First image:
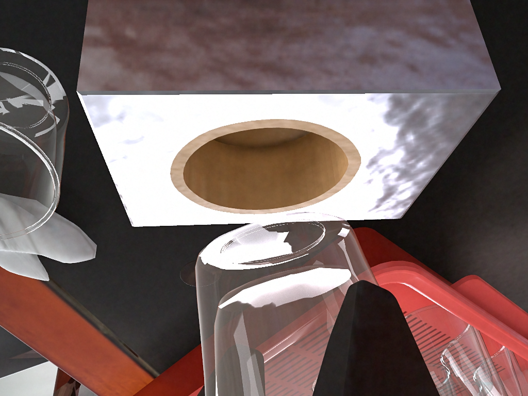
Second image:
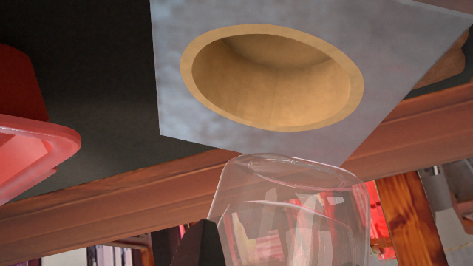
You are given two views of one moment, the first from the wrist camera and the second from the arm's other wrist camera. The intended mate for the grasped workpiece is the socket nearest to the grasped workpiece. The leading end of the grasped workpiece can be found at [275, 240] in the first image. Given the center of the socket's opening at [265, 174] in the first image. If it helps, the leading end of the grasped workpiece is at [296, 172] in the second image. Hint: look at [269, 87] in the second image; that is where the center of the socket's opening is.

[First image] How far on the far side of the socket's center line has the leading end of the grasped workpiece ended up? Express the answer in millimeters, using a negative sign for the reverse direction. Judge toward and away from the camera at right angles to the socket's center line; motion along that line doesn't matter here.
-13.5
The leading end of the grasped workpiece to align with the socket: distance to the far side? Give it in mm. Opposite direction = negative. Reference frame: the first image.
13.5
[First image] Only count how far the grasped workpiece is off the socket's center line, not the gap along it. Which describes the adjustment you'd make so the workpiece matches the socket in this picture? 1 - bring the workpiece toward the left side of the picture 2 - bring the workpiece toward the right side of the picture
1
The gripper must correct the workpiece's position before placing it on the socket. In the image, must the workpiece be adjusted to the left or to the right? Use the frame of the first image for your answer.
To the left
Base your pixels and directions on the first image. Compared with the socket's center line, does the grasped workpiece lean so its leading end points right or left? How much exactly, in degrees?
Left, 8°
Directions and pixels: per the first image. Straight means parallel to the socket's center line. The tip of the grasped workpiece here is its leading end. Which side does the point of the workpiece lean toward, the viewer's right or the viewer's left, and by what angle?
The viewer's left, 8°
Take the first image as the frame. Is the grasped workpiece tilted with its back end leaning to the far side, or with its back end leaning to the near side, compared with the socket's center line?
Far side
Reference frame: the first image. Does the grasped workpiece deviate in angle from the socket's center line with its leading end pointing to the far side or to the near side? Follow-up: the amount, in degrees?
Near side, 2°
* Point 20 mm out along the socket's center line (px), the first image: [269, 228]
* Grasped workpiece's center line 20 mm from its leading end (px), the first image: [291, 309]
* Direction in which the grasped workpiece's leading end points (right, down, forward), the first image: [-0.20, -0.89, 0.42]
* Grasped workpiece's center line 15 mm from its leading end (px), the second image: [288, 219]
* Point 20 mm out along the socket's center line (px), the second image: [259, 137]
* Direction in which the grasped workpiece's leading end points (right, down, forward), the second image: [0.21, -0.92, 0.32]
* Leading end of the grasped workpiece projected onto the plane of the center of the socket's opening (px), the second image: [307, 95]
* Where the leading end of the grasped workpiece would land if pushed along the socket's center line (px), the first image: [268, 153]
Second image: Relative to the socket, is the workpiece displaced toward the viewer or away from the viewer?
Away from the viewer
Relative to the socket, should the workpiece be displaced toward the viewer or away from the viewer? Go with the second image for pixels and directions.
Toward the viewer
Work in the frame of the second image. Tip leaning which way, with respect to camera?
Toward the camera.
